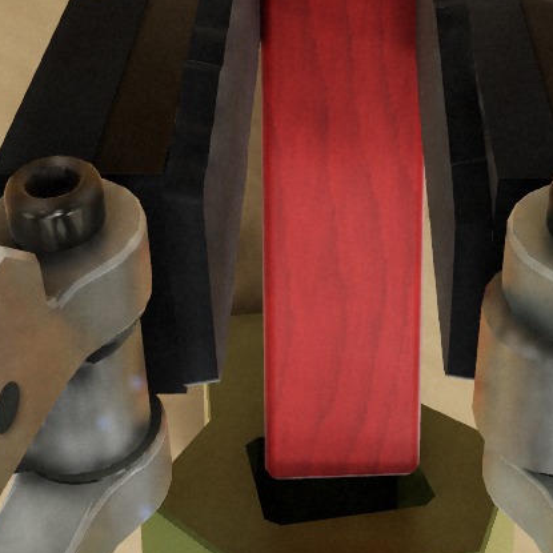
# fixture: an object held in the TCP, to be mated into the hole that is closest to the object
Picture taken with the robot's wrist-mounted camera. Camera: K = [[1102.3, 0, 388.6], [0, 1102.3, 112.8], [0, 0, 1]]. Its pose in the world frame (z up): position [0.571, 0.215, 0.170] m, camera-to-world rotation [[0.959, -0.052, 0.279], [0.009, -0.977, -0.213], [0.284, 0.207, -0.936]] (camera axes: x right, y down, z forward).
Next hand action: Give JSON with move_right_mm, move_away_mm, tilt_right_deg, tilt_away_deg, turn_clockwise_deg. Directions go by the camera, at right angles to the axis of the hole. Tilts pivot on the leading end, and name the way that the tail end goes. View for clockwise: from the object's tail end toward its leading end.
{"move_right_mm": -0.4, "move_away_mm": -2.0, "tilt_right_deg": 0, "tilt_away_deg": 0, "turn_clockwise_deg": -9}
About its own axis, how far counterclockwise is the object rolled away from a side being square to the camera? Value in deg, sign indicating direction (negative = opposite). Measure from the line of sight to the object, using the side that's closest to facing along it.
3
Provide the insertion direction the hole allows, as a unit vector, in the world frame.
[0.00, -1.00, 0.00]
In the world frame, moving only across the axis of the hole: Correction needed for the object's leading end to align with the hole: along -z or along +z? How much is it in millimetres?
1.8 mm +z
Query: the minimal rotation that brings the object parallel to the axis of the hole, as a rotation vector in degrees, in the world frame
[0, 0, 0]
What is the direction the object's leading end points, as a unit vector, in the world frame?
[-0.01, -1.00, 0.01]
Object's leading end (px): (339, 445)
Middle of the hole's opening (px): (336, 469)
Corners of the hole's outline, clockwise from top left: (243, 439), (395, 421), (439, 503), (266, 527)
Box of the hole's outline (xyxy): [243, 421, 439, 527]
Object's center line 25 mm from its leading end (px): (340, 252)
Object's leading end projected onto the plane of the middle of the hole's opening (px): (339, 461)
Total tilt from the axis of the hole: 1°
